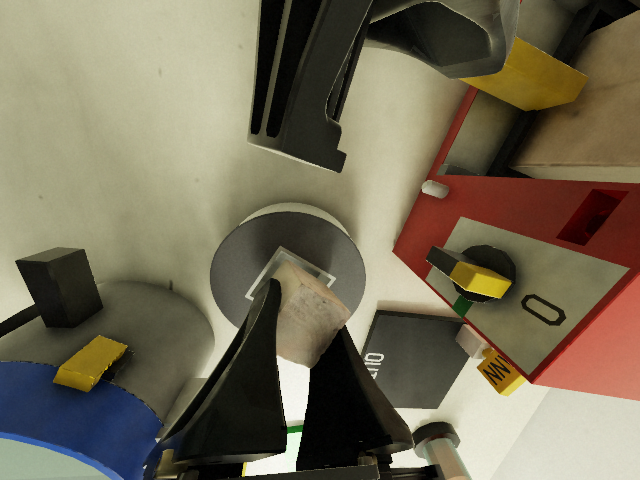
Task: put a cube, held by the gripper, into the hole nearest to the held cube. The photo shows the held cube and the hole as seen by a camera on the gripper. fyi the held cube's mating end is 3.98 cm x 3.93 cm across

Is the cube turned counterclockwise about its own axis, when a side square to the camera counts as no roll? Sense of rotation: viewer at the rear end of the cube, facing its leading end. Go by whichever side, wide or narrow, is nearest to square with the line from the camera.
Yes

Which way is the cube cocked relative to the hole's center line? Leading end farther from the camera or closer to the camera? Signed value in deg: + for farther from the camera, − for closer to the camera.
10

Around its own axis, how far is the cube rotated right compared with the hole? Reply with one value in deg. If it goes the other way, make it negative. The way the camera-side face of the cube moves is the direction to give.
7

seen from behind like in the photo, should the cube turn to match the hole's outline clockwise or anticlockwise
anticlockwise

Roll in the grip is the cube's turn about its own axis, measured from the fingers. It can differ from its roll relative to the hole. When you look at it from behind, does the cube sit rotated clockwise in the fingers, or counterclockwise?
clockwise

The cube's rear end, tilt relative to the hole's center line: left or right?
Right

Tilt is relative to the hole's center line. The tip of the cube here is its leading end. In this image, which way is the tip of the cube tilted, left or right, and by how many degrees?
Left, 15 degrees

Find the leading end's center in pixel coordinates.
[290, 293]

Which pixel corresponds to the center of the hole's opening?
[290, 287]

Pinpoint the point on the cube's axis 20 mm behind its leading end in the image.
[297, 308]

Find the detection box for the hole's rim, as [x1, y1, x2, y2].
[249, 249, 331, 319]

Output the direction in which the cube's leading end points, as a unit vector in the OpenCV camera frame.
[-0.36, -0.21, 0.91]

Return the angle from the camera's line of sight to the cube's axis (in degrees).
31

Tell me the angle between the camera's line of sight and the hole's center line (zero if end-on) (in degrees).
35

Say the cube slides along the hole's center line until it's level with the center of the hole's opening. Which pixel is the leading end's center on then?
[290, 287]

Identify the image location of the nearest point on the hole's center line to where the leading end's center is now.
[289, 293]
